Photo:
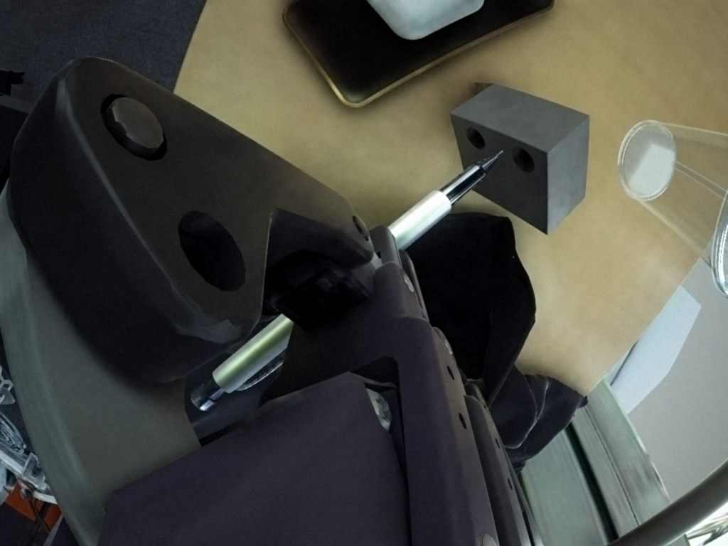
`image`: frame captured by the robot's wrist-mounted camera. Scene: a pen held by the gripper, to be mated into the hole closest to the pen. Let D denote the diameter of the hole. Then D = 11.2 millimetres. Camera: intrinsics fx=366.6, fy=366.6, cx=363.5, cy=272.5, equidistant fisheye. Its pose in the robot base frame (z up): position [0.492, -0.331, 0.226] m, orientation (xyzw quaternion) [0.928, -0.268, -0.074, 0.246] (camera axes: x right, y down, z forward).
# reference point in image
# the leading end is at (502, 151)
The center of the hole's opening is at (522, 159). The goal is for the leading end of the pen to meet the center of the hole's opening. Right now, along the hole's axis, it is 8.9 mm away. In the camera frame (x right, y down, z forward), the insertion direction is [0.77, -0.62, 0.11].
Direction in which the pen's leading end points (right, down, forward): [0.76, -0.63, 0.13]
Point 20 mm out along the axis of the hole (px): (492, 185)
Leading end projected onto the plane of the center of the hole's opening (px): (515, 141)
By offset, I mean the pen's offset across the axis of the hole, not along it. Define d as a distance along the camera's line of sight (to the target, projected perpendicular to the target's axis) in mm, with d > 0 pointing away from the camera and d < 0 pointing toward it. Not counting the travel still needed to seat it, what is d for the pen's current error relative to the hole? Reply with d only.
-4.5
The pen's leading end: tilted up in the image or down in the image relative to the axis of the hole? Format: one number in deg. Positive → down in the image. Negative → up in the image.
-1
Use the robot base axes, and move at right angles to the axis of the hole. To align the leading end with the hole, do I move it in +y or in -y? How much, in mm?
8.9 mm -y
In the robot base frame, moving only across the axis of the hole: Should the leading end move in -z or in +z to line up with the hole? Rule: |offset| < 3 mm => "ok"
ok
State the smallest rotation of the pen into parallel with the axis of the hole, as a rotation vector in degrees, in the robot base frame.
[0, -2, 0]
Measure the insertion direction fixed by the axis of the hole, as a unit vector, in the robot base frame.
[0.91, 0.00, -0.41]
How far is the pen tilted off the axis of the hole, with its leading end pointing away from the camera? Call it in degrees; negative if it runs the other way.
+1
